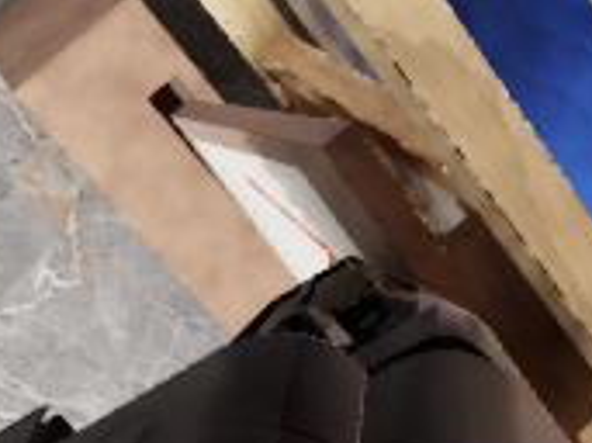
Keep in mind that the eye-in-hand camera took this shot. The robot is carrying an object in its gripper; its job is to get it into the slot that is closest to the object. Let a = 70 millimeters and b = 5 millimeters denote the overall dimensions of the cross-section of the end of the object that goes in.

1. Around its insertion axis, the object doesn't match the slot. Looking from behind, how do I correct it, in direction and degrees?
Counter-clockwise by 4°
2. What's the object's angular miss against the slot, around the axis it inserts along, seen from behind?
4 degrees clockwise
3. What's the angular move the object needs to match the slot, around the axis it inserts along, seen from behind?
4 degrees counterclockwise
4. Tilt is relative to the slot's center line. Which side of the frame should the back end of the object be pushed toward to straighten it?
Right
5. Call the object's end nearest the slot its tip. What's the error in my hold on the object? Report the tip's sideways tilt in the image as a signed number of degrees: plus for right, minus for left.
2°
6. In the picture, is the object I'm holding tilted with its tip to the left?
No
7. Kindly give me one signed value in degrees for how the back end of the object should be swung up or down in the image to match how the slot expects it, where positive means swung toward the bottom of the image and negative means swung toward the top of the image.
+12°
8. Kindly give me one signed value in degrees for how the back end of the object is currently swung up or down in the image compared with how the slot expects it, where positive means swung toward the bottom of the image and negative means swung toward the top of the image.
-12°
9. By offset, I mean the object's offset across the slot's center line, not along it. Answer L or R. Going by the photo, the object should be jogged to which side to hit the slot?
R
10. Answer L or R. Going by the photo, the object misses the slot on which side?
L
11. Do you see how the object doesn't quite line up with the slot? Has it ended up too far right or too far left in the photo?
It's ended up too far left.
